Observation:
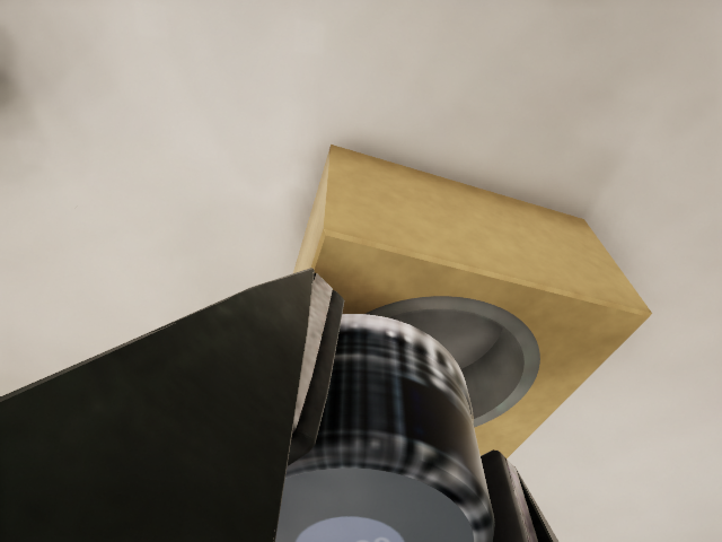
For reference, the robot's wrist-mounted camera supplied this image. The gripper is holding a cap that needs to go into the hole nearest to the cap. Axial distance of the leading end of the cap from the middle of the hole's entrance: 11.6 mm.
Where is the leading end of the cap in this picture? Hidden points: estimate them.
(353, 405)
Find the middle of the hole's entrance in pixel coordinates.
(427, 377)
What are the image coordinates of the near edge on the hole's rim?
(426, 308)
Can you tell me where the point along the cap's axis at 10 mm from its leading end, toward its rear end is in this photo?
(352, 465)
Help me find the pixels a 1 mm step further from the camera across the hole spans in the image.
3.6
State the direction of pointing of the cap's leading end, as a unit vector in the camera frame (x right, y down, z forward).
[0.00, -0.47, 0.88]
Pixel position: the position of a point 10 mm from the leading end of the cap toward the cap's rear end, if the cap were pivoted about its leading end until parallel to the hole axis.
(353, 474)
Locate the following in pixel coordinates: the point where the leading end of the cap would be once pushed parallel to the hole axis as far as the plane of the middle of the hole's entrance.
(353, 343)
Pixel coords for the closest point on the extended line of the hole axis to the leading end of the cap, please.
(436, 438)
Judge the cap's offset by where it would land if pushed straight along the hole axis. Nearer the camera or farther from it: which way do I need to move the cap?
Farther from it.
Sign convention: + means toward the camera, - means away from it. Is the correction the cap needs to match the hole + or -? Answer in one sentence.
The correction is -.
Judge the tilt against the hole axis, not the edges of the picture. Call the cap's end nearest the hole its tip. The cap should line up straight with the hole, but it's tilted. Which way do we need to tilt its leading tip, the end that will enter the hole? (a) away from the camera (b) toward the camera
b
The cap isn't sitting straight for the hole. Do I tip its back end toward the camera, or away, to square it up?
Away
